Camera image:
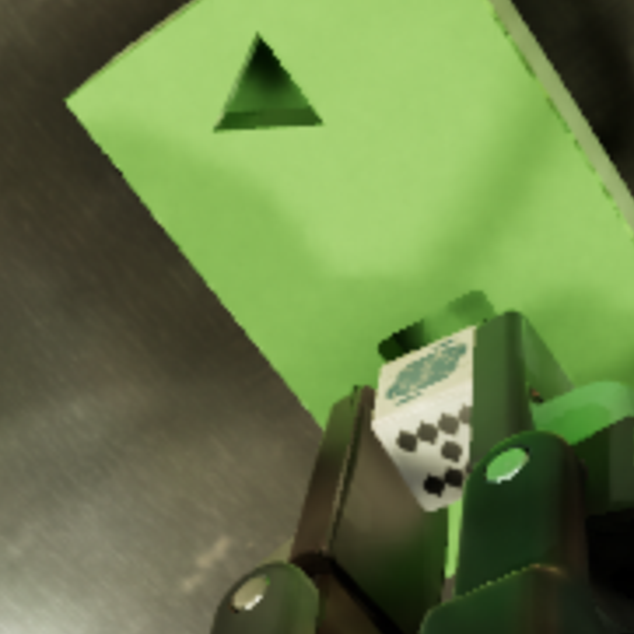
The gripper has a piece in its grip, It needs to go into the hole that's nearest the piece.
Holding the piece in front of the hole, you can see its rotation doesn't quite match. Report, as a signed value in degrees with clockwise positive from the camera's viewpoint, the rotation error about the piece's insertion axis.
+5.6 degrees
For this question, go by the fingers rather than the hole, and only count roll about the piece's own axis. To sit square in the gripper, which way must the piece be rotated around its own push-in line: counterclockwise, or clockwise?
It must be rotated counterclockwise, by 5.0 degrees.
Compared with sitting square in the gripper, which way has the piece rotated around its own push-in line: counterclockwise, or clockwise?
It has rotated clockwise, by 5.0 degrees.
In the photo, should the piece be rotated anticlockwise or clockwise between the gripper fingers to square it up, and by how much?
It should be rotated 5.0° anticlockwise between the fingers.
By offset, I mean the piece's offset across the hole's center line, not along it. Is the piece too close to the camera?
Yes.
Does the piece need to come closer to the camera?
No.
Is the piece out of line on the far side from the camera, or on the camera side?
On the camera side, 2.7 mm.
